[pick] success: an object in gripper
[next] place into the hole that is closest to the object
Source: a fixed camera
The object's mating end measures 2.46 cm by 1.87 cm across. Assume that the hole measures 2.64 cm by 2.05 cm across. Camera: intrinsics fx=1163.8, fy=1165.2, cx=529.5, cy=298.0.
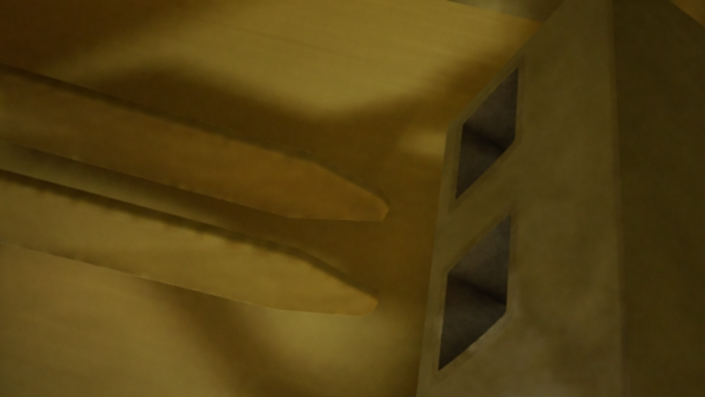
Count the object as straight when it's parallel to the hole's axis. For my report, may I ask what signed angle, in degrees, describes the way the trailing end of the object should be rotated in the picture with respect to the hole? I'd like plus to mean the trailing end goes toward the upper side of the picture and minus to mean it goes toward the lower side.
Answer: +13°

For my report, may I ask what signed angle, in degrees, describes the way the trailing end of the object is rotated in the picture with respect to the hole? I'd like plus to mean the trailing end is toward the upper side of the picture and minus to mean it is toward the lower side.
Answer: -13°

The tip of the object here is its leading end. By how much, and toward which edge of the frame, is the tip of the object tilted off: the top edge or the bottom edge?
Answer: 13° toward the top edge

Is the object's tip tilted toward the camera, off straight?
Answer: Yes.

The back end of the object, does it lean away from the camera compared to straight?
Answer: Yes

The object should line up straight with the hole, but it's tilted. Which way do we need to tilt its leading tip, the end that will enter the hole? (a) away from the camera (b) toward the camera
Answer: a

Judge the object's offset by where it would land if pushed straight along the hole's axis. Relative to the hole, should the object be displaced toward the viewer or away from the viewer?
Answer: Toward the viewer

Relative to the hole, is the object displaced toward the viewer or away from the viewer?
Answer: Away from the viewer
